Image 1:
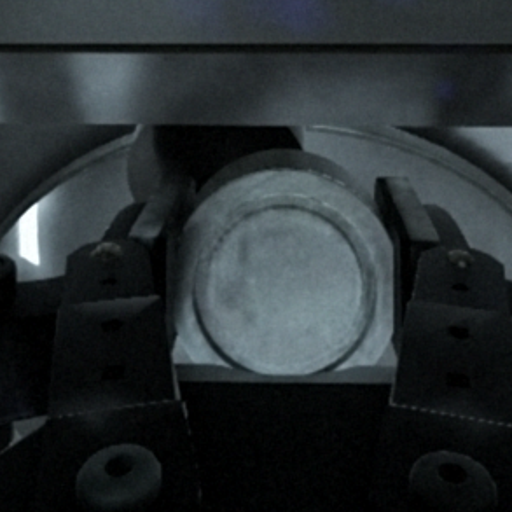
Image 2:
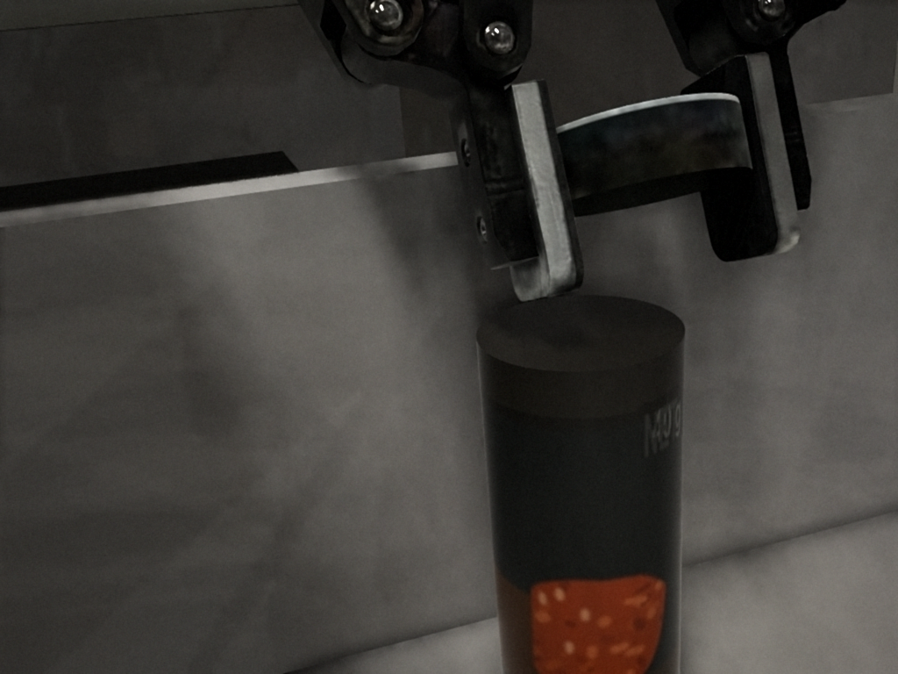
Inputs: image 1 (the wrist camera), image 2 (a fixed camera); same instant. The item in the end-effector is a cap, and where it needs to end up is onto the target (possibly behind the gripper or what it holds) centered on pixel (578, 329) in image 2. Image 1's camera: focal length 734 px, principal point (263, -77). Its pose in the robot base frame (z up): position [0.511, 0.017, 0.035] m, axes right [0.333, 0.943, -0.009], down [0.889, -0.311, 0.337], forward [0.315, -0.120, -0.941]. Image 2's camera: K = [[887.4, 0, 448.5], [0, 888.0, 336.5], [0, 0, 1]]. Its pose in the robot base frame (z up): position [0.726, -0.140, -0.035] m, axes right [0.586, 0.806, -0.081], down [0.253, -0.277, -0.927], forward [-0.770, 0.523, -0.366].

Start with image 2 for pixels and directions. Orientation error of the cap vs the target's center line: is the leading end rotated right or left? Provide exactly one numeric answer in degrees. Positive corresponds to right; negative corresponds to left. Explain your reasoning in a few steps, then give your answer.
Leading end at (642, 195)
10 mm back along its center line: (632, 143)
If it were straight, that would be at (642, 141)
The difference has a component of 9.2 px left
At about 5.47 px/mm, that's 9.2 / 5.47 = 1.7 mm
Its rear end leans asin(1.7 / 10) = 10° that way, so its leading end points right
Answer: 10
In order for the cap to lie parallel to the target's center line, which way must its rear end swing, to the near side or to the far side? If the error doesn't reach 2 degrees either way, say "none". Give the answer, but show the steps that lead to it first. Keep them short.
If it were straight, the cap would be seen about 77° from end-on
It's seen about 96° from end-on
Its rear end leans 96 - 77 = 19° to the far side, so its leading end points to the near side
Answer: Near side
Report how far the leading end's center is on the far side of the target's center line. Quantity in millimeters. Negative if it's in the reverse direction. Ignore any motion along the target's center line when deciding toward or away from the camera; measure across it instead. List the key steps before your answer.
Image 2: leading end at (642, 195), target at (578, 329)
Image 1: leading end at (283, 256), target at (217, 175)
Let g be the gap along the axis, d the offset away from image 2's camera, and s the offset to the right in image 2
s ≈ 12.3 mm
In image 2 it looks 25.0 mm out along the axis: 0.93 g + 0.37 d - 0.01 s = 25.0
In image 1 it looks 13.3 mm out along the axis: 0.63 g - 0.73 d + 0.26 s = 13.3
Solving: g = 24.2 mm, d = 7.1 mm
Answer: 7.1
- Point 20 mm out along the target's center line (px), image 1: (210, 243)
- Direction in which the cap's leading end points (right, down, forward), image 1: [0.01, 0.04, 1.00]
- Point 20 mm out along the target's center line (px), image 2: (575, 229)
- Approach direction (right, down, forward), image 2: [0.08, 0.93, 0.37]
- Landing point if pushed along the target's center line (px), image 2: (642, 315)
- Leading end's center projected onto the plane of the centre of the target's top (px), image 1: (281, 172)
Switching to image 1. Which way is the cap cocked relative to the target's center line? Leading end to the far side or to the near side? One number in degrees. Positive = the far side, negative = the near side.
22
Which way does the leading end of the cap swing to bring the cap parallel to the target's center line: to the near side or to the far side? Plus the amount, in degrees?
22 degrees to the near side
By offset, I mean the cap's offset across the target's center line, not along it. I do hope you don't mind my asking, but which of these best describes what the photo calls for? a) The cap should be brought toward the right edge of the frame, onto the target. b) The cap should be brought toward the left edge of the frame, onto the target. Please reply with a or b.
b
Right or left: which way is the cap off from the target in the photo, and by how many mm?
Right, 14.1 mm
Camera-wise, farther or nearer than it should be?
Nearer
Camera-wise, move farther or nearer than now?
Farther
